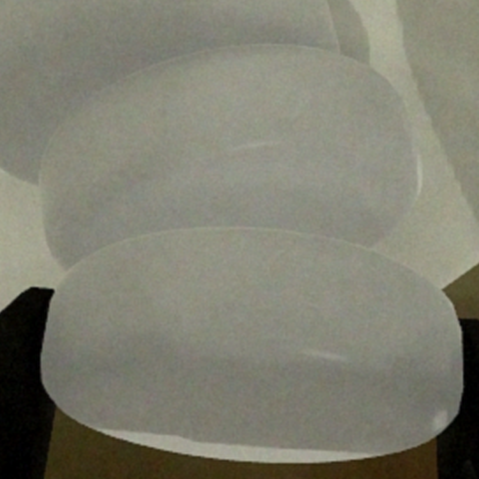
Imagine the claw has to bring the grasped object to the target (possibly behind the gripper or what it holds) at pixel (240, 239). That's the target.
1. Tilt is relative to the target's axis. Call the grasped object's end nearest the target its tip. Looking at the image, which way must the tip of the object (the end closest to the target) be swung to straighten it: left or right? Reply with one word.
left
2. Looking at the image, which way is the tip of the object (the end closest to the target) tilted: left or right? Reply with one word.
right
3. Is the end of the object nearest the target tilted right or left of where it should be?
right
